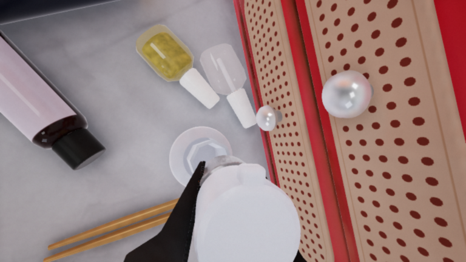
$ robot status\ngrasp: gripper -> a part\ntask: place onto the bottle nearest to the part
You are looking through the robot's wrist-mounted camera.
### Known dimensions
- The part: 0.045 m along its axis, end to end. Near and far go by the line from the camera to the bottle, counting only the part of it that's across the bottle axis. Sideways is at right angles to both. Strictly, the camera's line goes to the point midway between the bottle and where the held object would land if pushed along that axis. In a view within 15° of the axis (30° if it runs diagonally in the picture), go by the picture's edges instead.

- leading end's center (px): (224, 182)
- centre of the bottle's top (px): (211, 161)
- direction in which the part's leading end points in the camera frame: [-0.17, 0.01, 0.99]

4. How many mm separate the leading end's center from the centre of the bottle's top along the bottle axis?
Hard to tell from nearly end-on: roughly 0 to 7 mm. A look from the side would help.
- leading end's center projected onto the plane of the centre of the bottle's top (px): (221, 180)

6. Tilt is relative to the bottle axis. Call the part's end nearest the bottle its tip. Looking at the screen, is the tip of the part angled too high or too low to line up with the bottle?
Too high

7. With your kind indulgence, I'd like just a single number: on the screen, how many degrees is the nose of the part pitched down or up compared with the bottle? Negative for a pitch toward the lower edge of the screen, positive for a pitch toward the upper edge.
+8°

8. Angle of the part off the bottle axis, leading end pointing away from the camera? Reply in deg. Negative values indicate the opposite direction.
6

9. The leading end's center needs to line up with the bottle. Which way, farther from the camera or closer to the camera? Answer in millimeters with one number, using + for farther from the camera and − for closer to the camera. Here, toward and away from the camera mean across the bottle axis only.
-8.7

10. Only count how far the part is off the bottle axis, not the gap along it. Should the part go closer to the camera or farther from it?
Closer

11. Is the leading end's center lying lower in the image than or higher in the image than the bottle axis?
lower

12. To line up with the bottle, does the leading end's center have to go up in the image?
yes
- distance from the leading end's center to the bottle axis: 10.5 mm
